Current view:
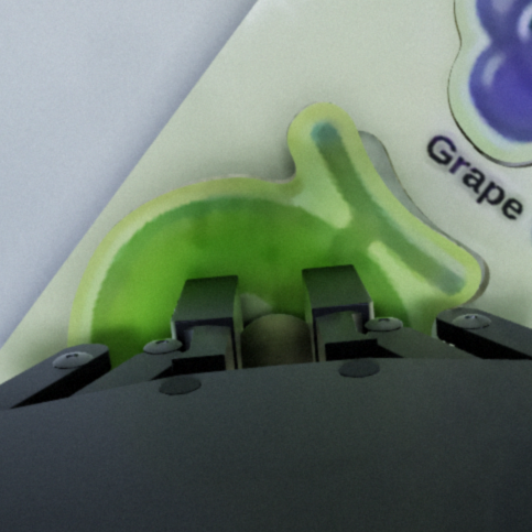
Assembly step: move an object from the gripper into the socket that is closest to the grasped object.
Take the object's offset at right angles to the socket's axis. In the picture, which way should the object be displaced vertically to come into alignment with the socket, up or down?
Down
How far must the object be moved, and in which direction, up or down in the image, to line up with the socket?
6.5 mm down
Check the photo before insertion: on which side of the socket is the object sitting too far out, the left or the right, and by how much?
The left, 8.3 mm
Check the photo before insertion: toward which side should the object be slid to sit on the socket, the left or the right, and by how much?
The right, 8.3 mm
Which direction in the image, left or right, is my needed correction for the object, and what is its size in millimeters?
Right, 8.3 mm
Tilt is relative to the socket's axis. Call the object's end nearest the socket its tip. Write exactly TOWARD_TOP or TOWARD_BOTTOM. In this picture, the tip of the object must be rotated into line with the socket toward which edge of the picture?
TOWARD_BOTTOM
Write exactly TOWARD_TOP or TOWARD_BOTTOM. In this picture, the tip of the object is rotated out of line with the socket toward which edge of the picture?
TOWARD_TOP
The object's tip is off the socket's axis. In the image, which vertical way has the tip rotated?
Up
